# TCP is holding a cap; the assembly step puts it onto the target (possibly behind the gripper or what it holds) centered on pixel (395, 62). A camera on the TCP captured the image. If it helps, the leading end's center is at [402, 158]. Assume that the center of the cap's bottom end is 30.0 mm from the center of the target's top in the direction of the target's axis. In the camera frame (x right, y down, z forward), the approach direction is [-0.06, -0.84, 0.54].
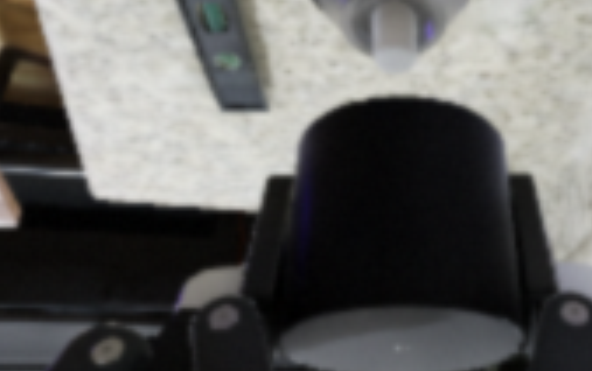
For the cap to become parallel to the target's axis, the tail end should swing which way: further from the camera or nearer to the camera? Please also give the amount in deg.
0°

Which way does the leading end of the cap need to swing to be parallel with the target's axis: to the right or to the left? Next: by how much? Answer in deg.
2° left
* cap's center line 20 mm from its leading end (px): [402, 230]
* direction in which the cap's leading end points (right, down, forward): [-0.03, -0.84, 0.54]
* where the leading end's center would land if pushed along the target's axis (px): [398, 66]
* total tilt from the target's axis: 2°
